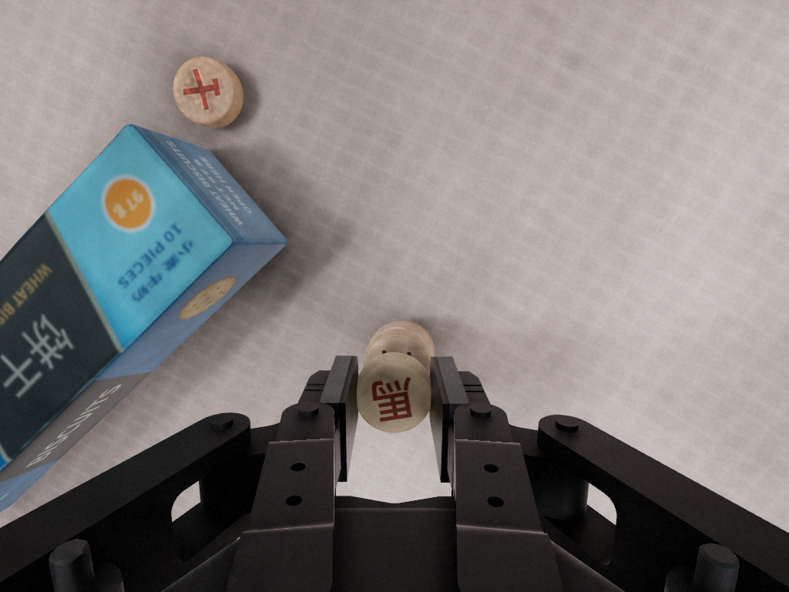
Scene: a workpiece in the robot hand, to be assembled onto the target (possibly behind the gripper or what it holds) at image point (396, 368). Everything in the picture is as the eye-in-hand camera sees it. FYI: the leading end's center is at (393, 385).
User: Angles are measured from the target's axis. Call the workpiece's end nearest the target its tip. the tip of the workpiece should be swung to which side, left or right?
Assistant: right

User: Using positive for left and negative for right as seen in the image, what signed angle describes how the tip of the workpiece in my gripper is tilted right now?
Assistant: 7°

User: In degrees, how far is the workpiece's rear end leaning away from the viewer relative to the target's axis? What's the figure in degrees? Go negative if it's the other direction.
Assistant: 2

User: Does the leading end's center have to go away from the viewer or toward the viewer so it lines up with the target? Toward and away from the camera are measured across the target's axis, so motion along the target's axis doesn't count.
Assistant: Toward
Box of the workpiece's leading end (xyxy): [357, 351, 430, 418]
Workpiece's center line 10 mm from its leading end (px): (393, 398)
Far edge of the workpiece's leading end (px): (384, 417)
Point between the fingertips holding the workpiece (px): (394, 393)
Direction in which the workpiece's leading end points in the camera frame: [0.00, -0.24, 0.97]
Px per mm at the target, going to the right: 2.8
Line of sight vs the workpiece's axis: 24 degrees
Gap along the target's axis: 11 mm
